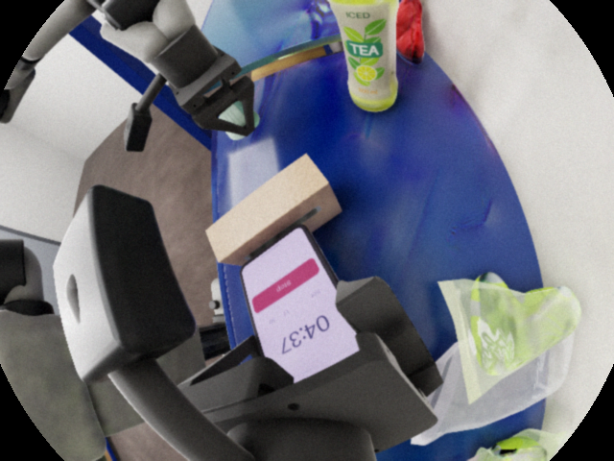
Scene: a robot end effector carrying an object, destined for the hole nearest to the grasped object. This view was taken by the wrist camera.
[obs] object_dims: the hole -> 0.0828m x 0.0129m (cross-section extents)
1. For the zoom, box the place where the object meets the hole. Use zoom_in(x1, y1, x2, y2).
zoom_in(200, 200, 420, 420)
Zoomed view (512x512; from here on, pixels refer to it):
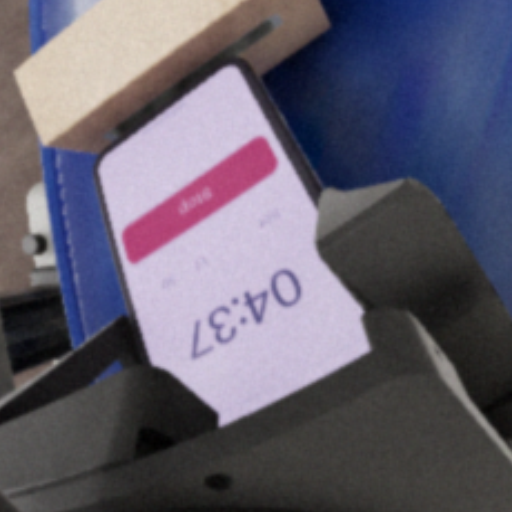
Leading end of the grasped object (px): (164, 109)
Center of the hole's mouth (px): (190, 80)
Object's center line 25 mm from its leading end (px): (182, 155)
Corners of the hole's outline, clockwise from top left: (107, 133), (268, 18), (276, 27), (122, 136)
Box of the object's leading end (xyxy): [98, 55, 236, 158]
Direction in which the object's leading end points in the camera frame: [-0.36, -0.63, 0.69]
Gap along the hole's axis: 6.9 mm
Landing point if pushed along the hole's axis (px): (157, 95)
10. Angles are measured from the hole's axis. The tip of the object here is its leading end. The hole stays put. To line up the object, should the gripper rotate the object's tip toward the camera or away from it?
Rotate the tip 24° toward the camera.
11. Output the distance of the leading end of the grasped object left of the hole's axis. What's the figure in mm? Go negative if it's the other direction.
14.8
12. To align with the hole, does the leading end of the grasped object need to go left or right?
Right
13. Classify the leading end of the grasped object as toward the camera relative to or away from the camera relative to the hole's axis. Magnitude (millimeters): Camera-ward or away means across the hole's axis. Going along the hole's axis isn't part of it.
Hard to tell from this view: somewhere between 12.0 mm toward and 1.0 mm toward. I'd look again from closer, or from another side.
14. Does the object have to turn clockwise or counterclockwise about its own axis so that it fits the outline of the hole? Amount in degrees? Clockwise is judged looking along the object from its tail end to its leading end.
0 degrees
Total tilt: 25 degrees
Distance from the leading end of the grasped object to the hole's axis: 15.3 mm
